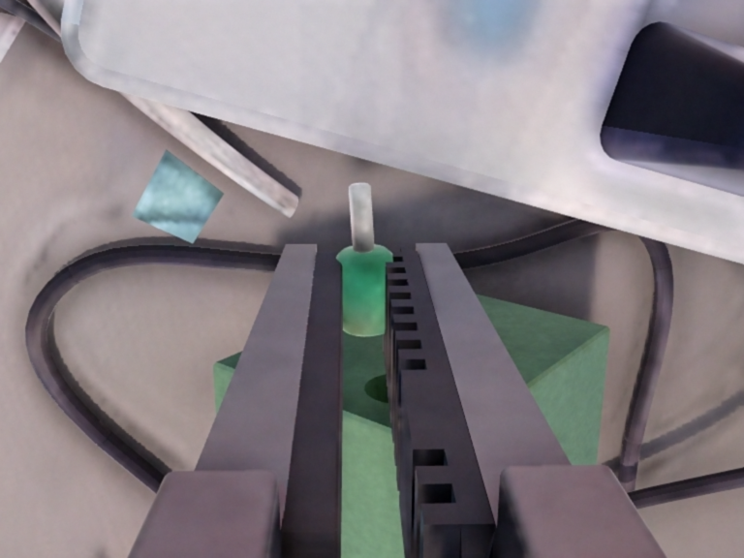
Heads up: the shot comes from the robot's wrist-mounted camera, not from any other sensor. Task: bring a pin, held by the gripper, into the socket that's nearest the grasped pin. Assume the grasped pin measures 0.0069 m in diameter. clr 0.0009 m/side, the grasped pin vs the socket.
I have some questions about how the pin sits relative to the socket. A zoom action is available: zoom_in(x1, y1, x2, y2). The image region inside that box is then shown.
zoom_in(230, 170, 580, 520)
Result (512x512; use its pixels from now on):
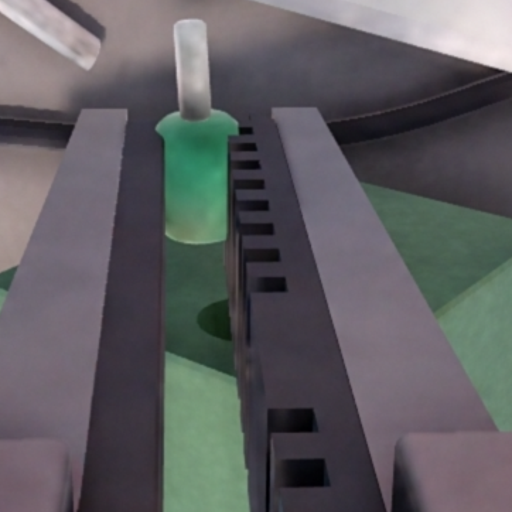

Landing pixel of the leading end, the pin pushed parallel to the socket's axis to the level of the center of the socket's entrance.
(202, 343)

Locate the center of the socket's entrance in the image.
(247, 319)

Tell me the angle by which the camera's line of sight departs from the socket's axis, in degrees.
64°

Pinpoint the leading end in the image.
(203, 229)

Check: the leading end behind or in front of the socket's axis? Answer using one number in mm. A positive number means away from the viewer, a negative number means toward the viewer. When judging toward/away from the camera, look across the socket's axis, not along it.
-4.6

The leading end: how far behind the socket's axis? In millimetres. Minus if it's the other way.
-4.6

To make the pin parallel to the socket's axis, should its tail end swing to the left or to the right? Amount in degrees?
Right, 4°

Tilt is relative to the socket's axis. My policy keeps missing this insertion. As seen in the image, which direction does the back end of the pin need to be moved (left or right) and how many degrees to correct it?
Right, 4 degrees

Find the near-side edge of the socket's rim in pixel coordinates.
(248, 343)

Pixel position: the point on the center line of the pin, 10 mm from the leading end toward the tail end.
(195, 107)

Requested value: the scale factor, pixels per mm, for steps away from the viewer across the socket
5.2

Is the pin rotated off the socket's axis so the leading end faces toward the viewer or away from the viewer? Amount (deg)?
0°

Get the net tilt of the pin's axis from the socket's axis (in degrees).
4°
